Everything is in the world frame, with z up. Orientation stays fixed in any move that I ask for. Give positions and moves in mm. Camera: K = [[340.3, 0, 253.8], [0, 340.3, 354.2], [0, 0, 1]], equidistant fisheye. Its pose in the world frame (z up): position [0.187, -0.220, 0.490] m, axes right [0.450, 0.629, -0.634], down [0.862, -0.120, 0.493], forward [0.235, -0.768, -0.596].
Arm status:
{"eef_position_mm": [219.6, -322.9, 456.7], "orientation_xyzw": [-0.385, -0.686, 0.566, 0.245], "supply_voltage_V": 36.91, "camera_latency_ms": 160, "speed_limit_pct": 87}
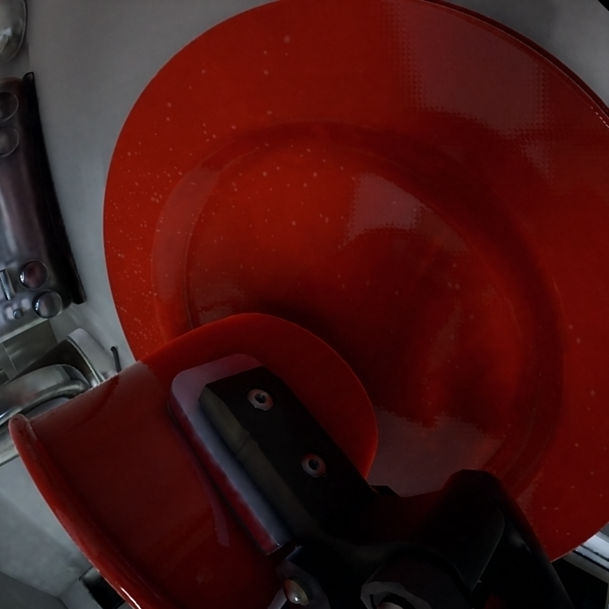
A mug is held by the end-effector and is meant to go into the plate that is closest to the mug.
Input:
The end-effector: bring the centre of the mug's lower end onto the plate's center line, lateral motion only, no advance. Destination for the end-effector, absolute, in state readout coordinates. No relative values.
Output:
[219.3, -322.3, 456.7]
